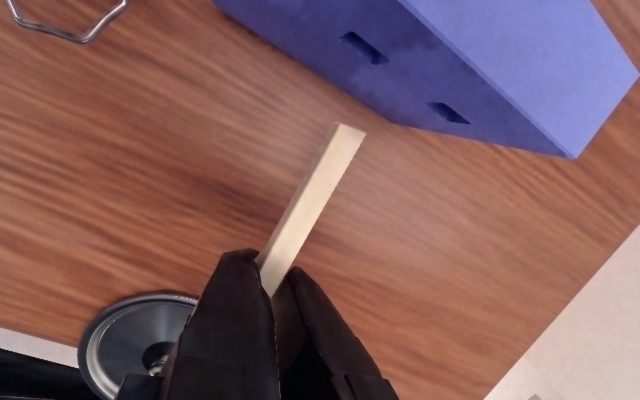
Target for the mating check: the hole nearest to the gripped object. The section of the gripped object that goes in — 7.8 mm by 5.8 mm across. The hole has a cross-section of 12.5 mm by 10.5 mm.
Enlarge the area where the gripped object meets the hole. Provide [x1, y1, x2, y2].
[270, 0, 550, 280]
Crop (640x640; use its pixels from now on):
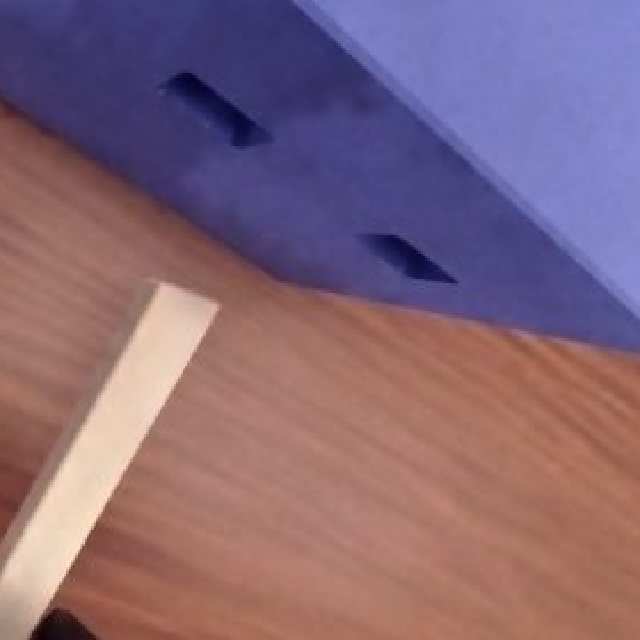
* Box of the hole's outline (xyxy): [154, 69, 277, 149]
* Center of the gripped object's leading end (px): (186, 285)
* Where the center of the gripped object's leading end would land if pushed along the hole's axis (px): (273, 127)
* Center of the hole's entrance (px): (214, 113)
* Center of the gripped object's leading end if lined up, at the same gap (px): (136, 261)

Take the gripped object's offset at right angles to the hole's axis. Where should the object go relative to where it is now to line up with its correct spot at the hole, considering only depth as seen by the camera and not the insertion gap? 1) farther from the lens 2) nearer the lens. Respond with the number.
1

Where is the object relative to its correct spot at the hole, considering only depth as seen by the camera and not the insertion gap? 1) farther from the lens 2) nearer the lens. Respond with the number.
2

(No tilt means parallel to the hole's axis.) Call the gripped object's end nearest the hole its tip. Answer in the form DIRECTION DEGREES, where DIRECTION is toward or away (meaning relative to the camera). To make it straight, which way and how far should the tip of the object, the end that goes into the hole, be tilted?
toward 2

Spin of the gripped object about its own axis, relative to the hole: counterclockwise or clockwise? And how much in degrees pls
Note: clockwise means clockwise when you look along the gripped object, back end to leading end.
Clockwise, 1°
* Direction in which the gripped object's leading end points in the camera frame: [0.47, -0.86, -0.17]
